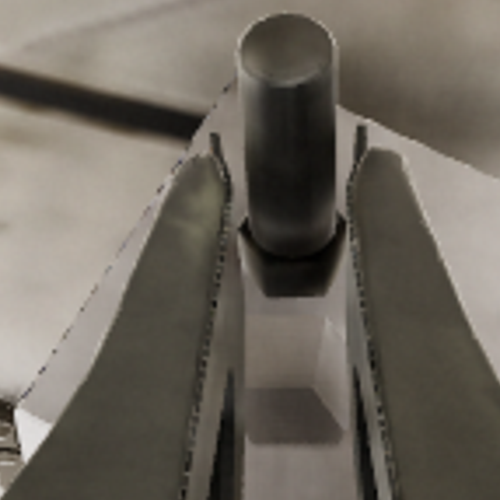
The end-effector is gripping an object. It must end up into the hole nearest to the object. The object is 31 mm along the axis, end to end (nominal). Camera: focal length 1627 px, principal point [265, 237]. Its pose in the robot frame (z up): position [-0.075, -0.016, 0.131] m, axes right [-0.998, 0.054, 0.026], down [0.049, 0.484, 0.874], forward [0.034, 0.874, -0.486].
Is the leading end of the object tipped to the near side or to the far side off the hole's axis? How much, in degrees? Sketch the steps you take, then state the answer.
If it were straight, the object would be seen about 29° from end-on
It's seen about 35° from end-on
Its tail end leans 35 - 29 = 6° to the far side, so its leading end points to the near side
=> 6° to the near side
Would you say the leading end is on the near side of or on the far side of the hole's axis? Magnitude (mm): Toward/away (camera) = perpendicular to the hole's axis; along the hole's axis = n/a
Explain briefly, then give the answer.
Leading end at [294, 261], hole at [290, 379]
Gap along the axis ≈ 14.9 mm
Pushed straight in, it lands at [284, 327]
Its miss has a component of 50.5 px to the far side
Scale that way ≈ 8.53 px/mm
Offset = 50.5 / 8.53 = 5.9 mm
=> 5.9 mm to the far side
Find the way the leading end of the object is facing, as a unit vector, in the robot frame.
[0.02, 0.99, 0.12]
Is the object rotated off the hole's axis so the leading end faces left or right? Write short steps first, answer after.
Leading end at [294, 261]
30 mm back along its center line: [286, 56]
If it were straight, that would be at [318, 90]
The difference has a component of 37.2 px left
At about 11.96 px/mm, that's 37.2 / 11.96 = 3.1 mm
Its tail end leans asin(3.1 / 30) = 6° that way, so its leading end points right
=> Right
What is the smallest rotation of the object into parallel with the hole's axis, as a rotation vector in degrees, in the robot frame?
[-7, 1, -5]
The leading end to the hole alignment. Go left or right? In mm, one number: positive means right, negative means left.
+1.4
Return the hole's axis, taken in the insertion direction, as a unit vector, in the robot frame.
[0.11, 0.99, 0.00]
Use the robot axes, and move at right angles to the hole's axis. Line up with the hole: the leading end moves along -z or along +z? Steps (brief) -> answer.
Move right ≈ 1.4 mm, along [-0.98, 0.11, 0.17]
Move to the far side ≈ -5.9 mm, along [-0.17, 0.02, -0.99]
z: 1.4 × 0.17 + -5.9 × -0.99 = 6.1 mm
=> +z
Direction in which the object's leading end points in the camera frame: [0.04, 0.59, 0.81]
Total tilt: 9°
